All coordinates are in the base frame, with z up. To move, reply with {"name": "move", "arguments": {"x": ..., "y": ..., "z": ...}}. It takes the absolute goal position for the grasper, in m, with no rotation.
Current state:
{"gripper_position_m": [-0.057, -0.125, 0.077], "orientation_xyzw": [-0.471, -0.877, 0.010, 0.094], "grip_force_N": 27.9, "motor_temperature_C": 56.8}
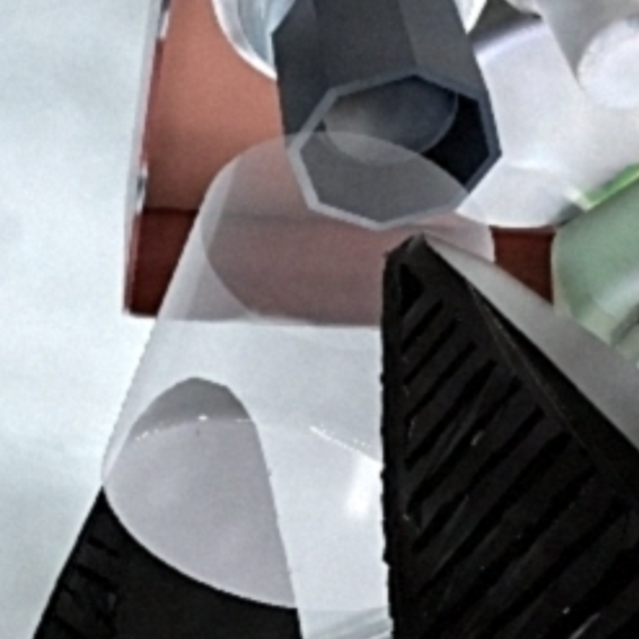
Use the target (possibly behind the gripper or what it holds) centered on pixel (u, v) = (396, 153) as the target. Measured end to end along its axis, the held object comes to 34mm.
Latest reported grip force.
27.9 N
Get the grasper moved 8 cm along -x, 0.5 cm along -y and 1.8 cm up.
{"name": "move", "arguments": {"x": -0.137, "y": -0.130, "z": 0.095}}
